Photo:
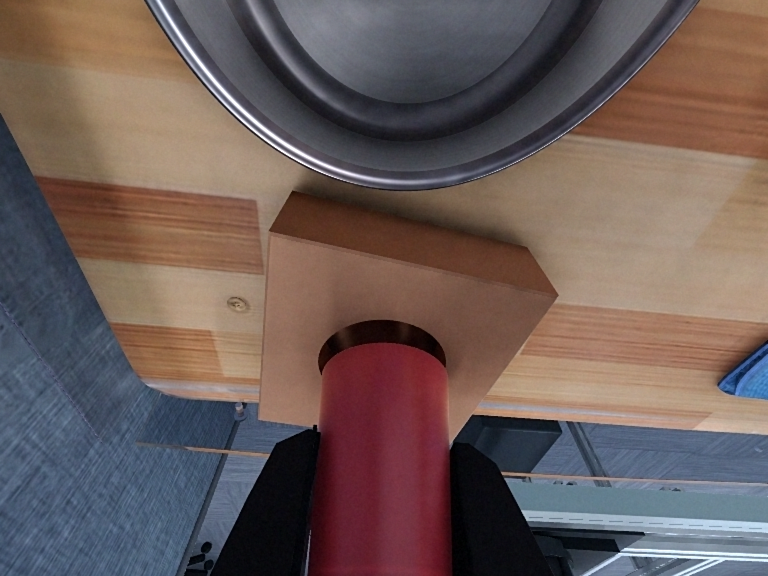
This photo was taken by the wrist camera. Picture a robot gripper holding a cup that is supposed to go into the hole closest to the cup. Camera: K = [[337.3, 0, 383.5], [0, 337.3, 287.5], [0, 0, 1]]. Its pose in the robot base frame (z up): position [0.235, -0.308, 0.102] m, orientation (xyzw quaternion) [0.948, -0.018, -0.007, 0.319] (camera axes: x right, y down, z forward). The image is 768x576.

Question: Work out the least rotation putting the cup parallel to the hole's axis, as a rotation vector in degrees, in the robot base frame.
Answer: [-6, 1, 0]
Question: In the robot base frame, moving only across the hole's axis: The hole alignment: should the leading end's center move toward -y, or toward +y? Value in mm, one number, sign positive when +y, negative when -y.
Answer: 3.8
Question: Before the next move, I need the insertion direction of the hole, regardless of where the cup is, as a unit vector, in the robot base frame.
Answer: [0.00, 0.00, -1.00]
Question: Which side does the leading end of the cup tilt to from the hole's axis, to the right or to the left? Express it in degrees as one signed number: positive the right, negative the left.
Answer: 1
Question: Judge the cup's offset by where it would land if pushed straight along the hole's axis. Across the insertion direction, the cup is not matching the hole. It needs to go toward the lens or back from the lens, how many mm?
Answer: Toward the lens, 3.8 mm.
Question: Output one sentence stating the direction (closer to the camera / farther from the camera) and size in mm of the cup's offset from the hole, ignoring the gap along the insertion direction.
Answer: The cup is 3.8 mm farther from the camera.
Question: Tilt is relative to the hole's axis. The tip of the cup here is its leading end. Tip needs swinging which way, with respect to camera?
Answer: Away from the camera.
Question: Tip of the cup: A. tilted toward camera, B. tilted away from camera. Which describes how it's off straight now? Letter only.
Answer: A
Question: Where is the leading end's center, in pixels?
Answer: [384, 381]
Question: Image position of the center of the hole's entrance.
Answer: [382, 366]
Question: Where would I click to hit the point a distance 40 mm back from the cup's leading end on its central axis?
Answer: [381, 522]
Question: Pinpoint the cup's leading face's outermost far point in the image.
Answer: [384, 411]
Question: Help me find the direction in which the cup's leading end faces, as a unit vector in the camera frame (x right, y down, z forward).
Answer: [0.02, -0.68, 0.73]
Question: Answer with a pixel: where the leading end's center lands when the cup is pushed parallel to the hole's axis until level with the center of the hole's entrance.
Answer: [384, 373]
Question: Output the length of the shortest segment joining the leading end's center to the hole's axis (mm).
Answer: 3.9 mm
